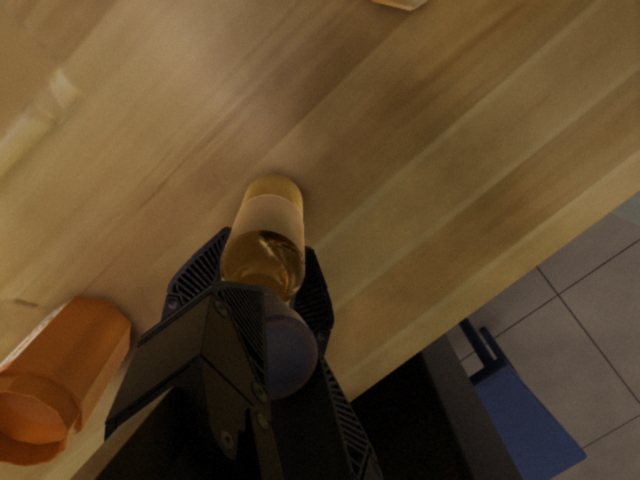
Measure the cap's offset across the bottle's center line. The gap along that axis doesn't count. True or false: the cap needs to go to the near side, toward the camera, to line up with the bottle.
True
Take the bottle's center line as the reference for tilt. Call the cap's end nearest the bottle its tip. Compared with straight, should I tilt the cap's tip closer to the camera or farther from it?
Closer to the camera.
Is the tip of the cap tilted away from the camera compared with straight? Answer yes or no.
yes
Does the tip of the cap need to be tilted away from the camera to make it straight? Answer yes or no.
no
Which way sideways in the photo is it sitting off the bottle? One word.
left
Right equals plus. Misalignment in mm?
-1 mm
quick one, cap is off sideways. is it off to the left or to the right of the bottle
to the left
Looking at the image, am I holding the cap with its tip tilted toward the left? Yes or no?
Yes
